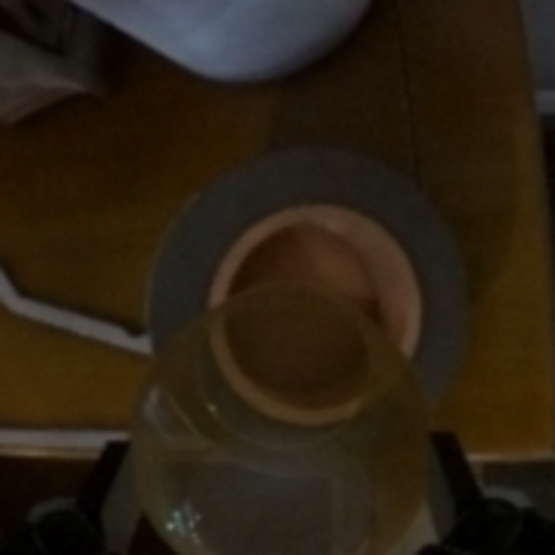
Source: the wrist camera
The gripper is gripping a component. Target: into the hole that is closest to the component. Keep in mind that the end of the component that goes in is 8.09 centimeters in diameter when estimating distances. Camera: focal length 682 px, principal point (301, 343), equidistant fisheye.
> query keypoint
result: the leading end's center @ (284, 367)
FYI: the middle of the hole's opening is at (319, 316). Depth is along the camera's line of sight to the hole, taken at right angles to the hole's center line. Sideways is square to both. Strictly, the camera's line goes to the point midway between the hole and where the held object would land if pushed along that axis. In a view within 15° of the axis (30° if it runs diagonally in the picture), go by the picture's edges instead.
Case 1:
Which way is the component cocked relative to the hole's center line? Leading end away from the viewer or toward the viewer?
away
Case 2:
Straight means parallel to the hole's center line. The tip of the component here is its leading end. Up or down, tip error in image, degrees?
Up 15°
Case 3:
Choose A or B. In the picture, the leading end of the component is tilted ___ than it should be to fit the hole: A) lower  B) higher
B
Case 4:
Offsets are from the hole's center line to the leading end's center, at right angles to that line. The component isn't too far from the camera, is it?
No, it isn't.
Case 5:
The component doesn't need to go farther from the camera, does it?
Yes, it does.
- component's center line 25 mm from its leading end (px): (283, 391)
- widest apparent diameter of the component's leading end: 178 px
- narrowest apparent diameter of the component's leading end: 167 px
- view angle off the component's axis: 19°
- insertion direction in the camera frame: [-0.24, -0.14, 0.96]
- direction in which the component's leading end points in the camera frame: [-0.01, -0.30, 0.95]
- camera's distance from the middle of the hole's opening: 30.0 cm
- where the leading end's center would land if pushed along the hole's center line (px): (266, 354)
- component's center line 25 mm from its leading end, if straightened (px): (299, 380)
